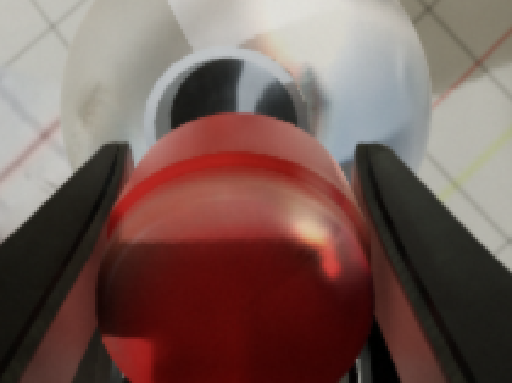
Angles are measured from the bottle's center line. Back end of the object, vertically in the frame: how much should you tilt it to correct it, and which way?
7°, up

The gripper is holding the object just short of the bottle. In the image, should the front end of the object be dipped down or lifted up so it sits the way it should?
down

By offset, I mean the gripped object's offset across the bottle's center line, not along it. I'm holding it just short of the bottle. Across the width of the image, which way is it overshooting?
To the right.

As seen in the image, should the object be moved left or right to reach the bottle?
Left

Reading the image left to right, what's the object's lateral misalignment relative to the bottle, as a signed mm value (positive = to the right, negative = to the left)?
+2.3 mm

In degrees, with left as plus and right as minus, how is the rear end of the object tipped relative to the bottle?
-3°

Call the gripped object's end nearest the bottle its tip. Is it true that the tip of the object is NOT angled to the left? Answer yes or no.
no

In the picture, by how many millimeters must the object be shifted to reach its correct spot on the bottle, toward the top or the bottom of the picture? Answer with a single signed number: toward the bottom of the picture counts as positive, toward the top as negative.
-10.9 mm
